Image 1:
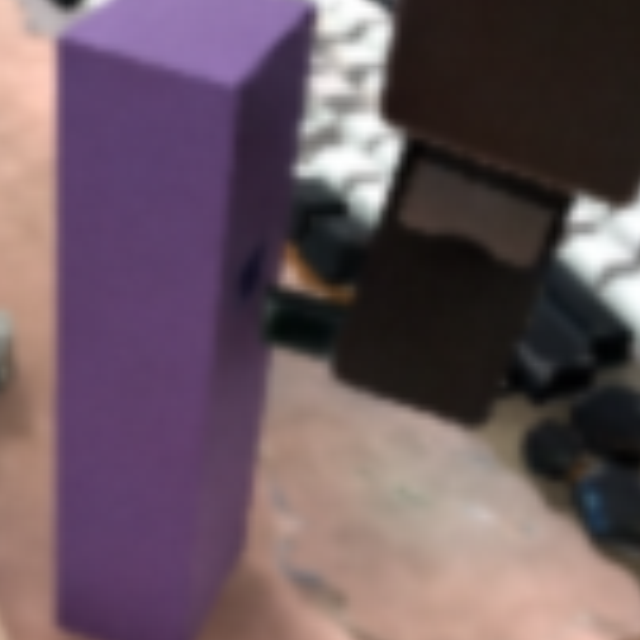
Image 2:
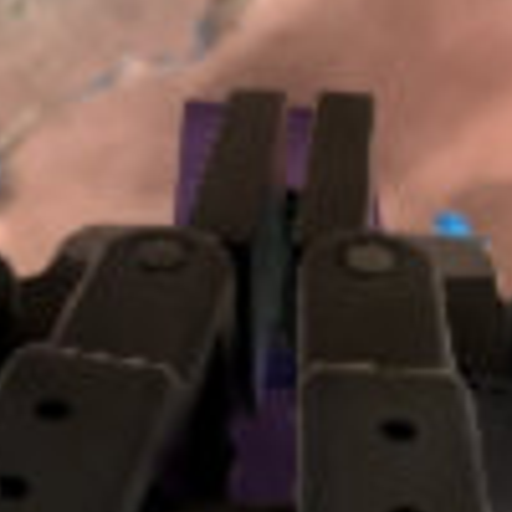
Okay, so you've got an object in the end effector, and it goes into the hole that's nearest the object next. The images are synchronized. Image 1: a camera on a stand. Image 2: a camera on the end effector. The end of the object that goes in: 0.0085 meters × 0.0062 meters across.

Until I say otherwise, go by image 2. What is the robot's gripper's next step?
Swing the object's rear end 3° towards the camera, pivoting on its leading end. Turn it 10° counterclockwise, as seen from its rear end. Move the object 4.6 mm towards the camera. Then guide it straight in.
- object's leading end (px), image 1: [258, 306]
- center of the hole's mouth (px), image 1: [251, 275]
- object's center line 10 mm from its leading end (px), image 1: [327, 329]
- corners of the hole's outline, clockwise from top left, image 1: [266, 234], [260, 280], [236, 316], [241, 269]
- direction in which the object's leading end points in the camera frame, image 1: [-0.95, -0.31, 0.03]
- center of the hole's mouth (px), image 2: [299, 370]
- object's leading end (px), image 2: [299, 338]
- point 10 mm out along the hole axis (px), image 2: [305, 309]
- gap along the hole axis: 1.6 mm
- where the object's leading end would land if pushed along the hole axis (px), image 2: [298, 347]
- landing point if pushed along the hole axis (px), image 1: [247, 303]
